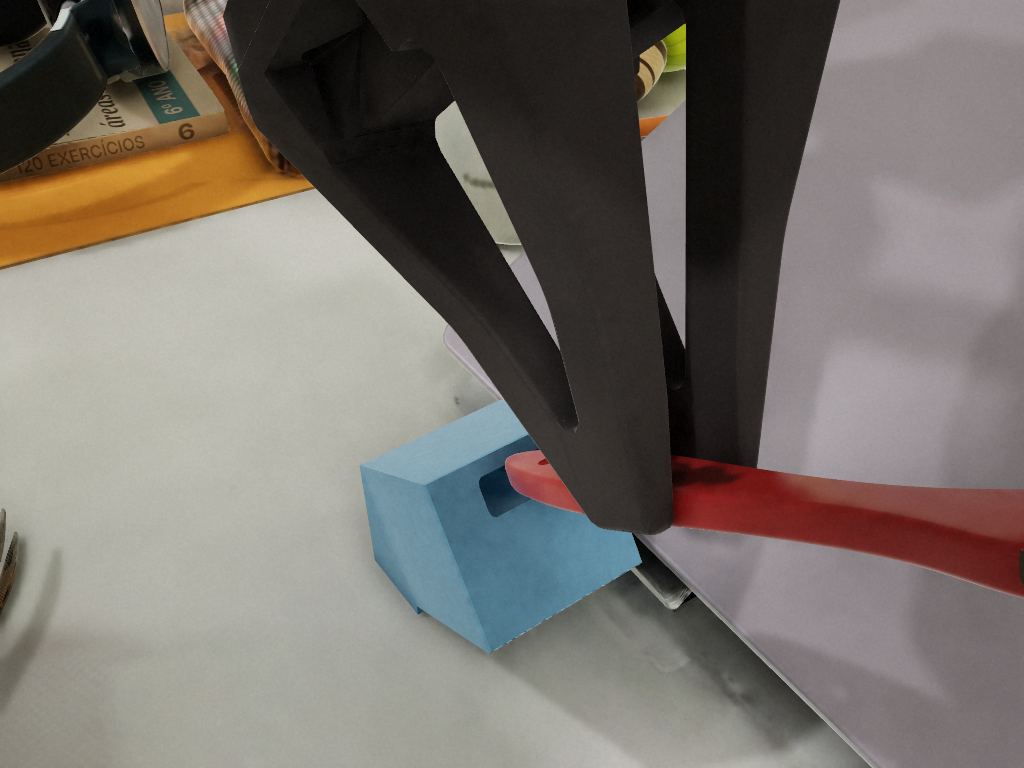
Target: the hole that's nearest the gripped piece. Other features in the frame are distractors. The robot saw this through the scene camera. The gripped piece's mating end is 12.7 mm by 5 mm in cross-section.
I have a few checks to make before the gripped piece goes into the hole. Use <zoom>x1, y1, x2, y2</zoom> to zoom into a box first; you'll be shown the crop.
<zoom>430, 370, 630, 570</zoom>
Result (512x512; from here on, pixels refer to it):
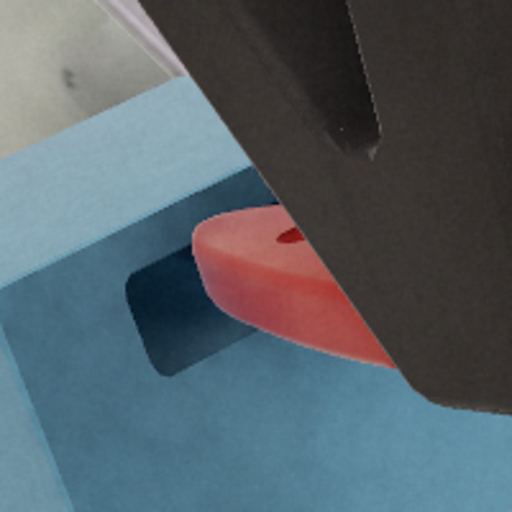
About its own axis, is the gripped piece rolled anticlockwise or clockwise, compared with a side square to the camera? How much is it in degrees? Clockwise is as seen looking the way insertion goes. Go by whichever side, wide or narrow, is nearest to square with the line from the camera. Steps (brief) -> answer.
Across its leading end, its midline runs from (203, 218) to (227, 286)
Square to the camera, that would run from (220, 215) to (210, 289)
So it's rolled about 30° anticlockwise
=> anticlockwise, 30°
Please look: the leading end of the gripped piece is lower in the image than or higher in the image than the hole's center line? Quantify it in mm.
higher, 1.8 mm
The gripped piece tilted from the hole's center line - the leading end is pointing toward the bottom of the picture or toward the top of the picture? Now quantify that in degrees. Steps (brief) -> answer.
Leading end at (215, 252)
10 mm back along its center line: (286, 262)
If it were straight, that would be at (284, 266)
The difference has a component of 4.9 px toward the top of the picture
At about 15.71 px/mm, that's 4.9 / 15.71 = 0.3 mm
Its tail end leans asin(0.3 / 10) = 2° that way, so its leading end points toward the bottom of the picture
=> down, 2°
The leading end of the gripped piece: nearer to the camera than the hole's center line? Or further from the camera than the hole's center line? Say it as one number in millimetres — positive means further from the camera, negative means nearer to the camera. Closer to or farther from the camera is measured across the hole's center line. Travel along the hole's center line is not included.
-3.0
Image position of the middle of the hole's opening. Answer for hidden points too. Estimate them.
(233, 283)
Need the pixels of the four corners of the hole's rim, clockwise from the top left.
(118, 279), (305, 186), (342, 286), (158, 383)
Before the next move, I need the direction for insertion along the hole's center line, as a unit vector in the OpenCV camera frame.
[-0.44, -0.01, 0.90]
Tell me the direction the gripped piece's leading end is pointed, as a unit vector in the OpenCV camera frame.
[-0.45, 0.02, 0.89]
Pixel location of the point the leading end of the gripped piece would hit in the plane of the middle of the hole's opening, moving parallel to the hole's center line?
(200, 249)
